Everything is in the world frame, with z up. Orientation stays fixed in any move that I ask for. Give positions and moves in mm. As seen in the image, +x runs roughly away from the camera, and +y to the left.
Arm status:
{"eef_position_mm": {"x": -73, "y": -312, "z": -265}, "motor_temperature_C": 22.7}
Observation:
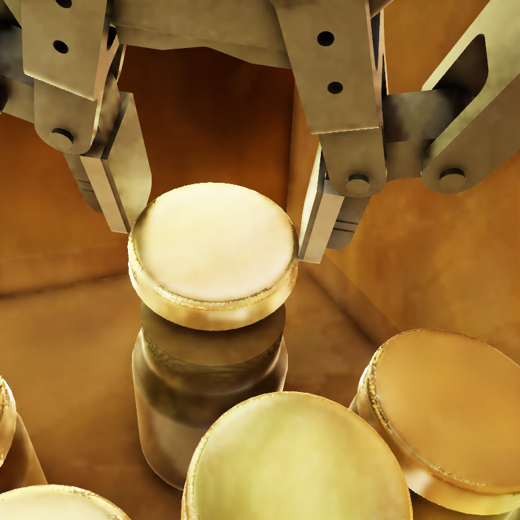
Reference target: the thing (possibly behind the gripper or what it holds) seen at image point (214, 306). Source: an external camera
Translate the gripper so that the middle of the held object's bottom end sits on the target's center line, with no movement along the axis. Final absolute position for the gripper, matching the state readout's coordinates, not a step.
{"x": -85, "y": -312, "z": -265}
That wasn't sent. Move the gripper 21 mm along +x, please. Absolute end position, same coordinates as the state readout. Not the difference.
{"x": -52, "y": -312, "z": -265}
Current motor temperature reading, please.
22.7 C
